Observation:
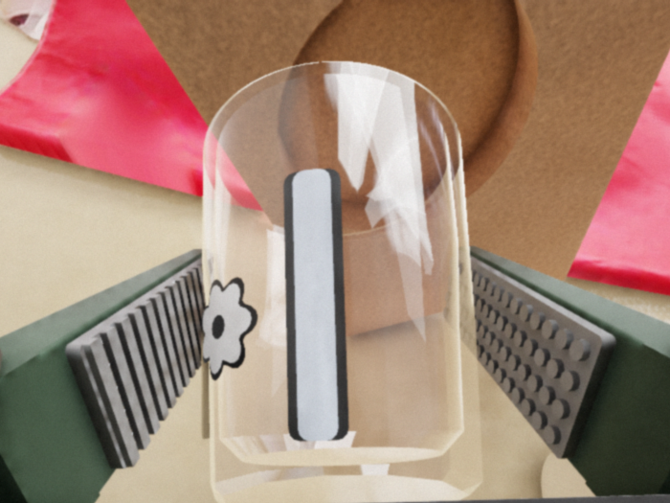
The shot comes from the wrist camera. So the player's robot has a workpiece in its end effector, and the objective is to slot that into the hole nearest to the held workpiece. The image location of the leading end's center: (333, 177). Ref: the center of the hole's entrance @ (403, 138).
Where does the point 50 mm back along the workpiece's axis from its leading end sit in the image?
(338, 350)
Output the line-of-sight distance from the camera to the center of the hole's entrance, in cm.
13.1 cm
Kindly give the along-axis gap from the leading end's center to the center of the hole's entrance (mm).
13.2 mm
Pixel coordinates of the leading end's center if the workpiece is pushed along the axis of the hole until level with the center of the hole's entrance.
(327, 145)
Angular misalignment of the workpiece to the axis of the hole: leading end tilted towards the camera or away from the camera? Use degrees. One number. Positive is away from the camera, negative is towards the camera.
-13
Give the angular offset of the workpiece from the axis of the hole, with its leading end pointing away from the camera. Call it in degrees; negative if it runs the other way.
-13
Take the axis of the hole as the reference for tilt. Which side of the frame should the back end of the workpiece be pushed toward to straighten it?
Right
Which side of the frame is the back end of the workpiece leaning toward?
Left
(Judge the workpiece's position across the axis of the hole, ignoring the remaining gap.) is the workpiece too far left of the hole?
yes
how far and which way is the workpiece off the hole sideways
21.8 mm left
